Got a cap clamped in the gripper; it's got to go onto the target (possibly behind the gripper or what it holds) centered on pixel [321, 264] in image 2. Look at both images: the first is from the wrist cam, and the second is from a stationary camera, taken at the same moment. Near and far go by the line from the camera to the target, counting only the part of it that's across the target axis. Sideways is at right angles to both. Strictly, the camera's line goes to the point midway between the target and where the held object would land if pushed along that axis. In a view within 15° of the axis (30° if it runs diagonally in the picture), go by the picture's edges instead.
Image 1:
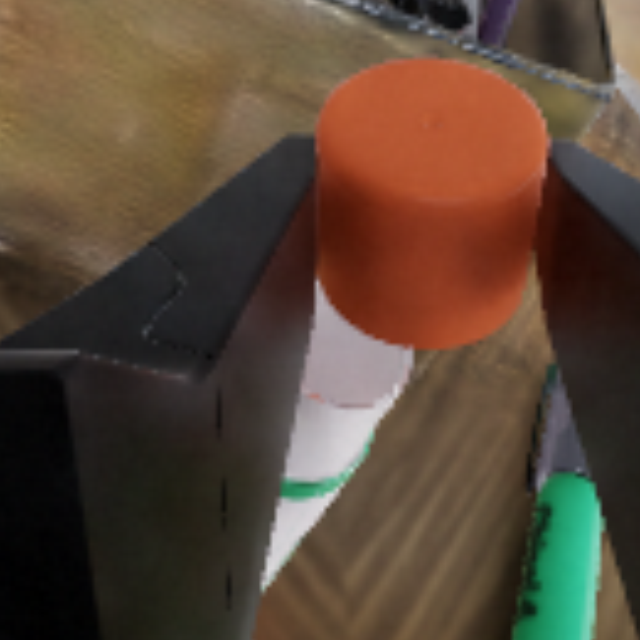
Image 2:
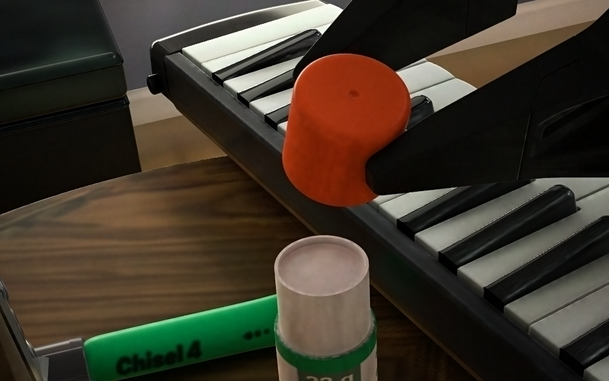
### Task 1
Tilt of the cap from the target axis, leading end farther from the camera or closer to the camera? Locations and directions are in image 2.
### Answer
farther
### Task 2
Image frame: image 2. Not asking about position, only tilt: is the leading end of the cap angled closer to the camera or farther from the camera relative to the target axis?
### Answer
farther
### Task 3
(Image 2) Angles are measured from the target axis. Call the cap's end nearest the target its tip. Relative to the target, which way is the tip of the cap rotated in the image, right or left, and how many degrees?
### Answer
Left, 9 degrees
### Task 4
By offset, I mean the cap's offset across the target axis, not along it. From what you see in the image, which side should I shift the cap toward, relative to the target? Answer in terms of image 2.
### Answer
The left
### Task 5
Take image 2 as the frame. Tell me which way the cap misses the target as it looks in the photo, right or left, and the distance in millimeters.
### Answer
Right, 5.2 millimeters
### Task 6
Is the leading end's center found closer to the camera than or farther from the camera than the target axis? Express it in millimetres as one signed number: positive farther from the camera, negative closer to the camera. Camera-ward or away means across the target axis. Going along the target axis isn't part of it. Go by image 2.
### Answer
4.5
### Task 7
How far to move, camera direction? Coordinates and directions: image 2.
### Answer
4.5 mm toward the camera.
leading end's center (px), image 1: [420, 265]
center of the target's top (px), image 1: [339, 338]
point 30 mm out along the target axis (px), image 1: [421, 205]
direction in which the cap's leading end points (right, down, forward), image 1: [0.00, 0.79, 0.62]
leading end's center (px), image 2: [338, 161]
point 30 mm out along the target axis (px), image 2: [315, 161]
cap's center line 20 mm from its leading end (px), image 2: [351, 104]
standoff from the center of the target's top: 26.7 mm
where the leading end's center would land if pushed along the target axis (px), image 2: [342, 251]
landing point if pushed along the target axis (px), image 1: [345, 379]
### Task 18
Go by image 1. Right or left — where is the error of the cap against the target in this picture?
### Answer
Right
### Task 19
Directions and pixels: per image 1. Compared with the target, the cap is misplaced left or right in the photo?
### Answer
Right
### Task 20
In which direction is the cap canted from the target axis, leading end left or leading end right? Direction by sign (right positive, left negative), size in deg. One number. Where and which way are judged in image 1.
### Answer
19
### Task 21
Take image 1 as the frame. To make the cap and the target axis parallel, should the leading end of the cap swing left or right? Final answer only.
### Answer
left
